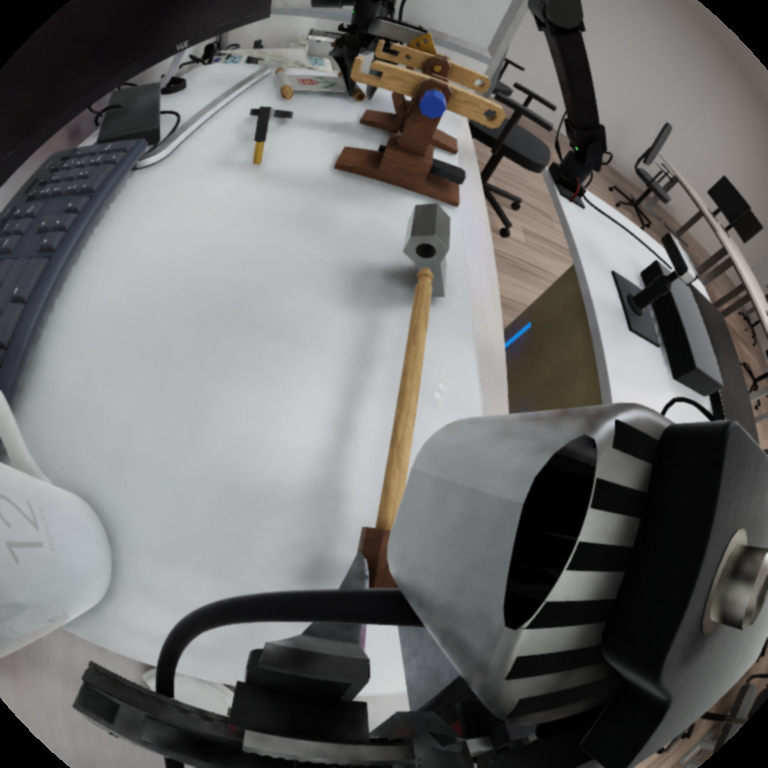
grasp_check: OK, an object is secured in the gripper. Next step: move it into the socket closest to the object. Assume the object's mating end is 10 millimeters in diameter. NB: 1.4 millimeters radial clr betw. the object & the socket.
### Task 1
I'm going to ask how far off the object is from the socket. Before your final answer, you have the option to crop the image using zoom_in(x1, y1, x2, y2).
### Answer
zoom_in(370, 210, 470, 310)
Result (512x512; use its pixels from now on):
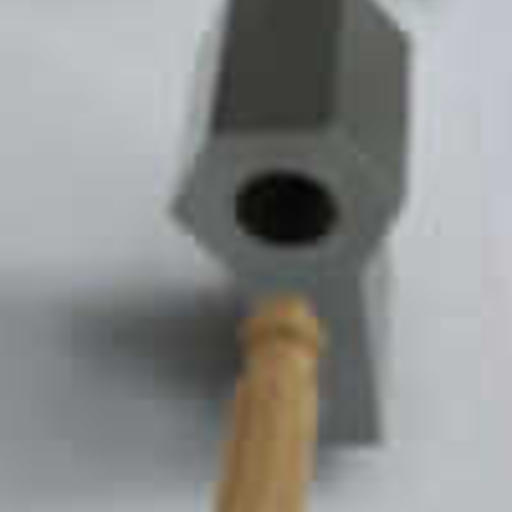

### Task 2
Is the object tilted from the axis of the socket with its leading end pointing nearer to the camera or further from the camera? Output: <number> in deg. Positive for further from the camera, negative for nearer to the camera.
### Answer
1

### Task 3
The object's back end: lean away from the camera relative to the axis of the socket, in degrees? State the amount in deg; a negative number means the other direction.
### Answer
-1

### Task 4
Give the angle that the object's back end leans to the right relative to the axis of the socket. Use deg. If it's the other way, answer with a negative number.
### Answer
-1

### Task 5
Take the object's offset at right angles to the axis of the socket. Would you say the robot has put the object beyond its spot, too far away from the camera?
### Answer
Yes

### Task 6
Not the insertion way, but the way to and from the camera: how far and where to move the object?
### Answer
8.3 mm closer to the camera
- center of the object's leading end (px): (287, 310)
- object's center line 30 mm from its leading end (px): (262, 494)
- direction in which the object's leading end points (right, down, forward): [0.17, -0.88, 0.44]
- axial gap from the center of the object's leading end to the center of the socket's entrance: 9.3 mm
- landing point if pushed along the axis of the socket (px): (292, 259)
